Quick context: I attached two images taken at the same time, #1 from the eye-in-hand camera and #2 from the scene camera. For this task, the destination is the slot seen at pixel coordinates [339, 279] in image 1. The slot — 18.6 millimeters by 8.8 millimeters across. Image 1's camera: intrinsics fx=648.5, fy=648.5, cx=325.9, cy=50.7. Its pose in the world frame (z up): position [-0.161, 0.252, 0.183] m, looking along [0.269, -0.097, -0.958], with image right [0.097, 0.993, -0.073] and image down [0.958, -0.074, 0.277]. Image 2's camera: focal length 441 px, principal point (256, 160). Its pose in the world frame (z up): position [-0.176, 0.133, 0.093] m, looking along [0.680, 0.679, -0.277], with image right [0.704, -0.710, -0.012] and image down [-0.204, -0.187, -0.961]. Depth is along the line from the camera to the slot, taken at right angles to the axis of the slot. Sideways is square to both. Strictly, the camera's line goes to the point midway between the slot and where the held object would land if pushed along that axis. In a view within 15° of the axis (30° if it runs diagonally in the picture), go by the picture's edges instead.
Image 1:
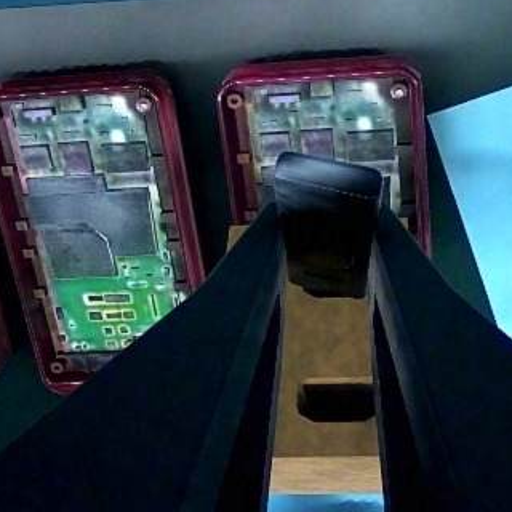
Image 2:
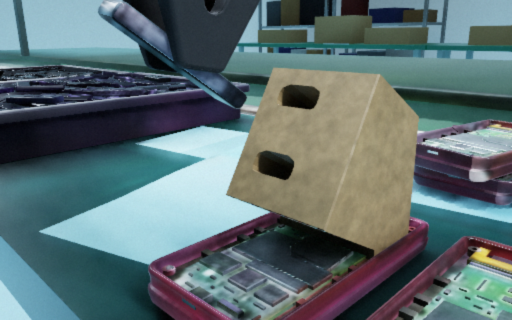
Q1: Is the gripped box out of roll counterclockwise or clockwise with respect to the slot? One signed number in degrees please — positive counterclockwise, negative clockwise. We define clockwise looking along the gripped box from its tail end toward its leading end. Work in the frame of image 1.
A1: -12

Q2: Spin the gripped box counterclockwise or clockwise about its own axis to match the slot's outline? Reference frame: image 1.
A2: counterclockwise
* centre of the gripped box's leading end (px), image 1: (328, 280)

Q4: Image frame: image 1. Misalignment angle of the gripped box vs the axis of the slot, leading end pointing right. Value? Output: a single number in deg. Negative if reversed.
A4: -5

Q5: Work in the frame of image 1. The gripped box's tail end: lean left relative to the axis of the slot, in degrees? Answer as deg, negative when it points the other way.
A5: -5

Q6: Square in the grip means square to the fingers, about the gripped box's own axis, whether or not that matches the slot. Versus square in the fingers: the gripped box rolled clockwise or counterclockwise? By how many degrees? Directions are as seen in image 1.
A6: clockwise, 13°

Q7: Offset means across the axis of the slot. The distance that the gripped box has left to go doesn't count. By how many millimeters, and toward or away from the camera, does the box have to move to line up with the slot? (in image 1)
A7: 13 mm away from the camera.

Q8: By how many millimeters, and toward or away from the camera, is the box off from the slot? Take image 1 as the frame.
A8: 13 mm toward the camera.
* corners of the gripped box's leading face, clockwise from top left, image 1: (292, 258), (370, 276), (365, 303), (285, 285)
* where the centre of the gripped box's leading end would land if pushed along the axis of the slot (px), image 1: (342, 334)
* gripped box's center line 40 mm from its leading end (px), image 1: (327, 190)
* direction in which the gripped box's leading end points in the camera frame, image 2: [0.66, 0.42, 0.63]

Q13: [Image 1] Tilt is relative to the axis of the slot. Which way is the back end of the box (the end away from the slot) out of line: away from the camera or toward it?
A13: Toward it

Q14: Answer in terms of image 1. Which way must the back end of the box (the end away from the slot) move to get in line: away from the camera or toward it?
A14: Away from the camera
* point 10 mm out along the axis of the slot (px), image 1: (334, 261)
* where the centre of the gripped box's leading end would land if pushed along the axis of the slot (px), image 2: (283, 130)
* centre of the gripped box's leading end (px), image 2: (233, 98)
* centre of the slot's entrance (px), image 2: (273, 164)
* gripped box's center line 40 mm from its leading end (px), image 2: (127, 20)
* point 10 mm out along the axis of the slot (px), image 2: (256, 155)

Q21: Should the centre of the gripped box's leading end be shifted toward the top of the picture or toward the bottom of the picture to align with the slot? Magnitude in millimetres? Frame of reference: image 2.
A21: down, 12 mm

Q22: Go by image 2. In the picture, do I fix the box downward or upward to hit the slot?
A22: Fix it downward in the picture.
